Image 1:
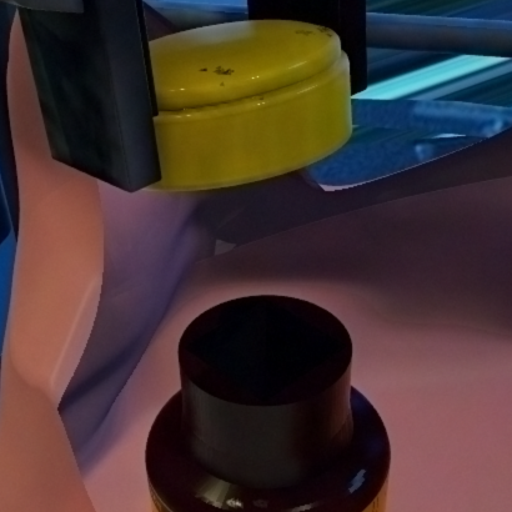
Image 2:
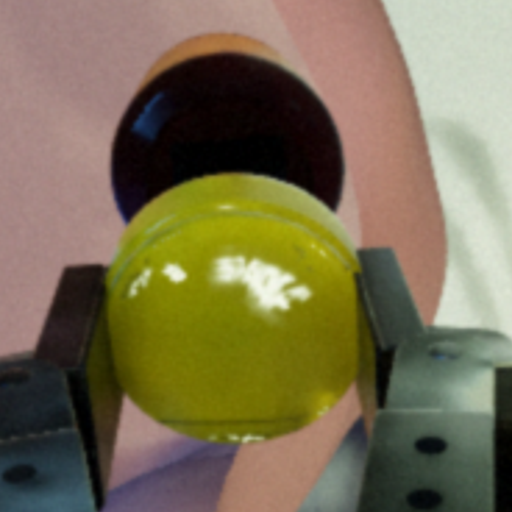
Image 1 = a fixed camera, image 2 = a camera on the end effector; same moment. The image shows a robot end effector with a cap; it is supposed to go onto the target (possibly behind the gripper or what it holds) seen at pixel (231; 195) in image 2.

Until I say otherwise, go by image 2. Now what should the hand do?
Tilt the cap's back end 13° up in the image, pivoting on its leading end. Shift the cap 0.83 cm up in the image. Then guide it straight on.
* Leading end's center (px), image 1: (227, 145)
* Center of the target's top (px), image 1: (264, 347)
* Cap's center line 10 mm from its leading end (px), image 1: (217, 83)
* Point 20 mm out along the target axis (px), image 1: (262, 255)
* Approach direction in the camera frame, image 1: [0.05, 0.74, 0.67]
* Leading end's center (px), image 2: (237, 291)
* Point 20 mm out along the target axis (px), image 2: (234, 217)
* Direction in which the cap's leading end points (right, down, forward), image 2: [-0.08, -0.49, 0.87]
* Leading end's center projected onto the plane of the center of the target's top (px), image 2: (231, 238)
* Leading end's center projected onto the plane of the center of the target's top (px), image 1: (236, 325)
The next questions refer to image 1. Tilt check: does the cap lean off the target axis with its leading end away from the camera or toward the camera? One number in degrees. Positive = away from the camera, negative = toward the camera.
-11
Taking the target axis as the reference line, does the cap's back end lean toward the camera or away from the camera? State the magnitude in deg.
11° away
